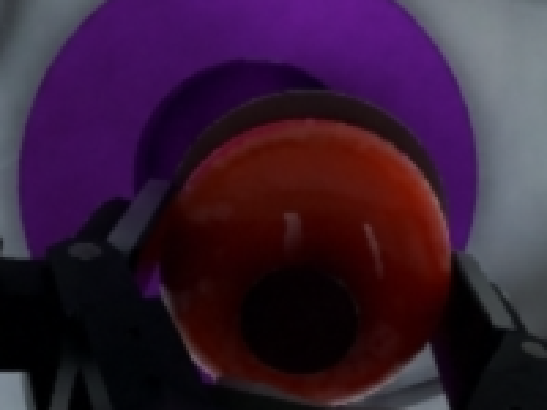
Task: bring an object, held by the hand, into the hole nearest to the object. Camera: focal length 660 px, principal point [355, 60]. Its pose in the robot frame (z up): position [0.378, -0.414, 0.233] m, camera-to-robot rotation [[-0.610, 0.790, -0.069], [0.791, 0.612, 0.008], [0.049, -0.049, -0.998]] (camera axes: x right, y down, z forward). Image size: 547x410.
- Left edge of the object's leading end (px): [167, 224]
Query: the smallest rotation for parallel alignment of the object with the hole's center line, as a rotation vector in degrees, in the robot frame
[9, -13, 0]
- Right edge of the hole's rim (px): [368, 174]
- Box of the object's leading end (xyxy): [169, 89, 445, 345]
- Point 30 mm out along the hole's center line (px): [239, 189]
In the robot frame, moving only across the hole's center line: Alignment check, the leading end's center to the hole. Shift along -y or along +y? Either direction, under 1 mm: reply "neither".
-y
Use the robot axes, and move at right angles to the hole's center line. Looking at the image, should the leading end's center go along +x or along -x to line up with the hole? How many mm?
+x, 5.5 mm
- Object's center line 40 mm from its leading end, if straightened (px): [304, 264]
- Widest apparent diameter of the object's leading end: 277 px
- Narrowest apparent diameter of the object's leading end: 256 px
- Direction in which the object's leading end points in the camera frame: [-0.03, -0.23, 0.97]
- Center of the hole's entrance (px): [251, 175]
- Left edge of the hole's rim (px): [132, 176]
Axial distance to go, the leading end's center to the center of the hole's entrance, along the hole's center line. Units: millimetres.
Can't tell exactly when looking along the axis: about 30 to 52 mm. A look from the side would settle it.
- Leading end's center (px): [309, 223]
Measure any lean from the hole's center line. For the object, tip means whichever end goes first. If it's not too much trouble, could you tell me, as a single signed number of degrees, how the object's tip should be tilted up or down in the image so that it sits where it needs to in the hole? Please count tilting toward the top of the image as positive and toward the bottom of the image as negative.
-16°
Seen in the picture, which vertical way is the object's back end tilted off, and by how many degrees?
Down, 16°
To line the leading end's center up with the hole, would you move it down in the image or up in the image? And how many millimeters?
Up, 7.6 mm
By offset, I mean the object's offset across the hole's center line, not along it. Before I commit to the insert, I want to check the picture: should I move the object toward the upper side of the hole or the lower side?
Move it toward the upper side in the picture.
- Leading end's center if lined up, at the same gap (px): [235, 194]
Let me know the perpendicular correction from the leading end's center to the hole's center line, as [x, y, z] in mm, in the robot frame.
[5.5, -19.5, 0.0]
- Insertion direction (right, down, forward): [-0.05, 0.05, 1.00]
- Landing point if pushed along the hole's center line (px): [311, 199]
